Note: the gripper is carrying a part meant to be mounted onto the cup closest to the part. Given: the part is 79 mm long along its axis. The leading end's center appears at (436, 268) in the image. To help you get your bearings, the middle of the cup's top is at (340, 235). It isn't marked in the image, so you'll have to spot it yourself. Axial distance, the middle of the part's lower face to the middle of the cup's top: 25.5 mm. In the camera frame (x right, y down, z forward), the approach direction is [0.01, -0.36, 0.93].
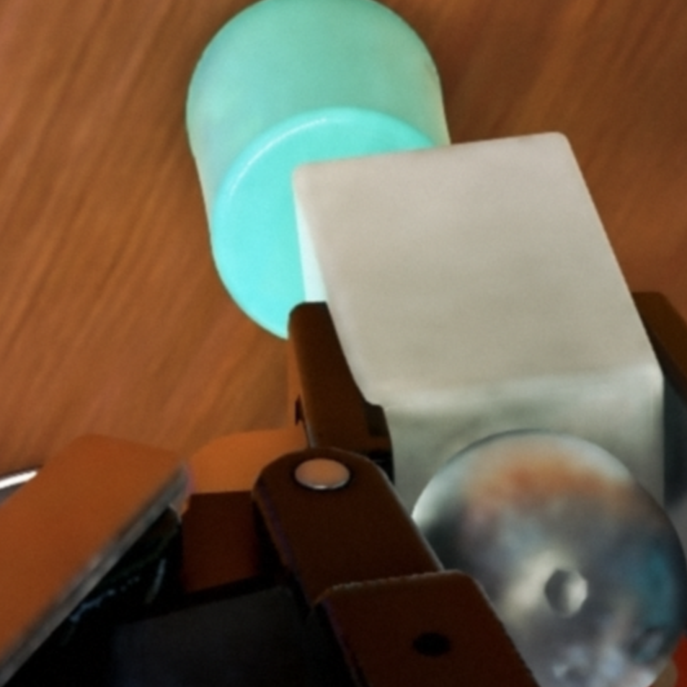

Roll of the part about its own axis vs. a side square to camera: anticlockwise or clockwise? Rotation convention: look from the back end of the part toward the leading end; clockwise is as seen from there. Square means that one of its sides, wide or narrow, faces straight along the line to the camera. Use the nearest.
clockwise
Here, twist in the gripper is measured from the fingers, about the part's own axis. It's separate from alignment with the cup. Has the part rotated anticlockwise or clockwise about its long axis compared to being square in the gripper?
anticlockwise
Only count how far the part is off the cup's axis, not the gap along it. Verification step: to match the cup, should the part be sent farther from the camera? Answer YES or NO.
YES
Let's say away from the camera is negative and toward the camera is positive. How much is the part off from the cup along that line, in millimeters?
+1.5 mm
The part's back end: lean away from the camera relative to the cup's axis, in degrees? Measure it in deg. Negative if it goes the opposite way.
3.7
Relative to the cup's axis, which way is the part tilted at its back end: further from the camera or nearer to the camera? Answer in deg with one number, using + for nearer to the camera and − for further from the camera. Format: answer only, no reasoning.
-3.7
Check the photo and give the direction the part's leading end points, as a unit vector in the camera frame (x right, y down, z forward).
[0.00, -0.41, 0.91]
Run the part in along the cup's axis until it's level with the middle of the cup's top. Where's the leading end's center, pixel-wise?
(412, 204)
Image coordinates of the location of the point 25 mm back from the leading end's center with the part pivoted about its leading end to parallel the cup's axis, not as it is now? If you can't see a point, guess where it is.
(465, 347)
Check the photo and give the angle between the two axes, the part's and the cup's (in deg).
3.7°
